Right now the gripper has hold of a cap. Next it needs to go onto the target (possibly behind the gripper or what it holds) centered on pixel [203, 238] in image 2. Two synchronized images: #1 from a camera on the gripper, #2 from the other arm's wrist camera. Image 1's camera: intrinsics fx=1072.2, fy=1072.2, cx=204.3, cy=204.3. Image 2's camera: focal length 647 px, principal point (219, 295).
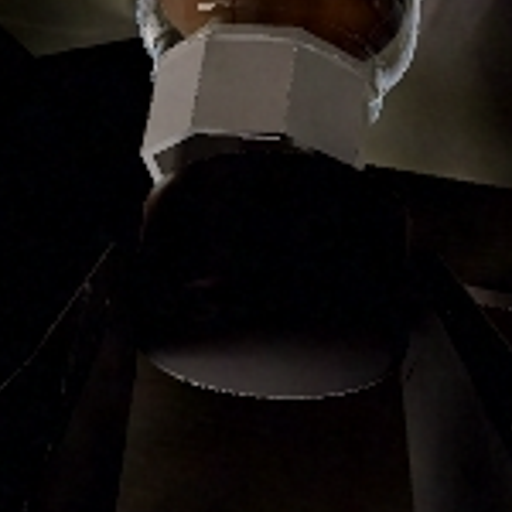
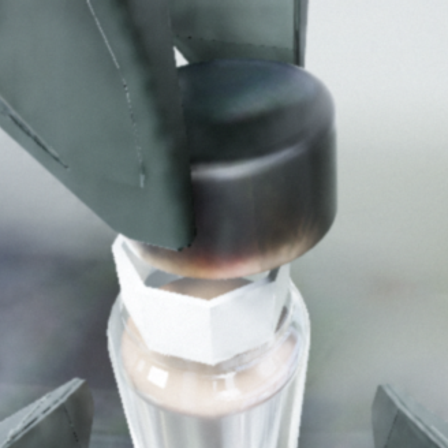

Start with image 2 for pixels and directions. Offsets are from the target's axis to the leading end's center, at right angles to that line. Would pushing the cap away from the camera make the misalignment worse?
Yes

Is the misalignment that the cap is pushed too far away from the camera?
Yes

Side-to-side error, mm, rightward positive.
4.4 mm

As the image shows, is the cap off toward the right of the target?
Yes

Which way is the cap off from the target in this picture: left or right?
right

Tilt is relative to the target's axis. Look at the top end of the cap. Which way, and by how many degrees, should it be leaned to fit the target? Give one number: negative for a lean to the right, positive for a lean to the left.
-5°

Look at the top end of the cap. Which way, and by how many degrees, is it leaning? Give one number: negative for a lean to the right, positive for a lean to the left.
+5°

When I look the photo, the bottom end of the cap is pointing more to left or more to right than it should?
right

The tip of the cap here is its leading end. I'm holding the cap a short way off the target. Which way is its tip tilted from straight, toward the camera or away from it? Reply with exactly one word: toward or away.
toward
